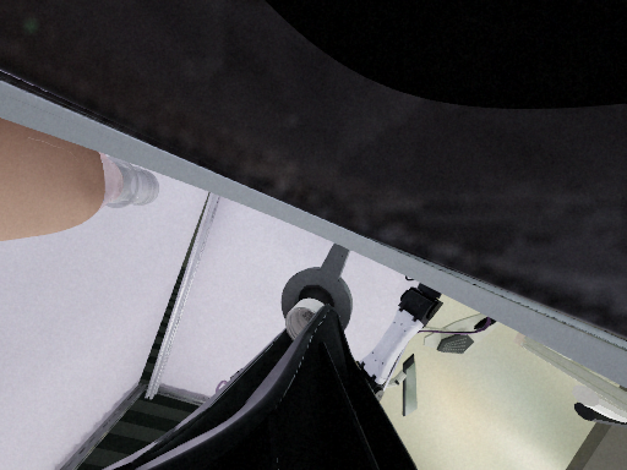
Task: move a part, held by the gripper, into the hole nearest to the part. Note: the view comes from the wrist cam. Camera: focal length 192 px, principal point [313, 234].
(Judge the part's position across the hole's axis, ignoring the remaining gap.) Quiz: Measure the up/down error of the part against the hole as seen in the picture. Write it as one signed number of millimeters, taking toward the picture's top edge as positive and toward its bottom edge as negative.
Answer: -4.6 mm

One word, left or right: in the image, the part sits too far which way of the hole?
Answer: right

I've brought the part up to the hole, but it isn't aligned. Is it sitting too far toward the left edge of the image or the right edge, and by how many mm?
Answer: The right edge, 2.1 mm

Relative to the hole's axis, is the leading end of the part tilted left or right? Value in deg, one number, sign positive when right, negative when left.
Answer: 3

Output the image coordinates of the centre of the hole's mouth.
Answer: [313, 305]

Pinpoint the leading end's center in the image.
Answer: [313, 316]

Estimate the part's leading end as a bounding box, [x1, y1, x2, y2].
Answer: [294, 297, 332, 334]

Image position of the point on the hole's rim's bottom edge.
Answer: [313, 327]

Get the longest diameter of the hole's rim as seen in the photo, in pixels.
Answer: 44 px

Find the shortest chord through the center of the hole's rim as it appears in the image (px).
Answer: 39 px

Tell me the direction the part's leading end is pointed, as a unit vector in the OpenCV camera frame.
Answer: [0.35, -0.18, 0.92]

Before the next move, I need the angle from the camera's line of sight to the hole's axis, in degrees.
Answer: 25°

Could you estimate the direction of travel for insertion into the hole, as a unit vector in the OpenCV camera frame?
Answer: [0.30, 0.03, 0.95]

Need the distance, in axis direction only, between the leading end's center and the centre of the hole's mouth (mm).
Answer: 8.6 mm

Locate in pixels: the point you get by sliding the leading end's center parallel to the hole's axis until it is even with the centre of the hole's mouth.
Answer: [316, 312]

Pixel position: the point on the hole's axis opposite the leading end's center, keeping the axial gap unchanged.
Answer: [310, 309]
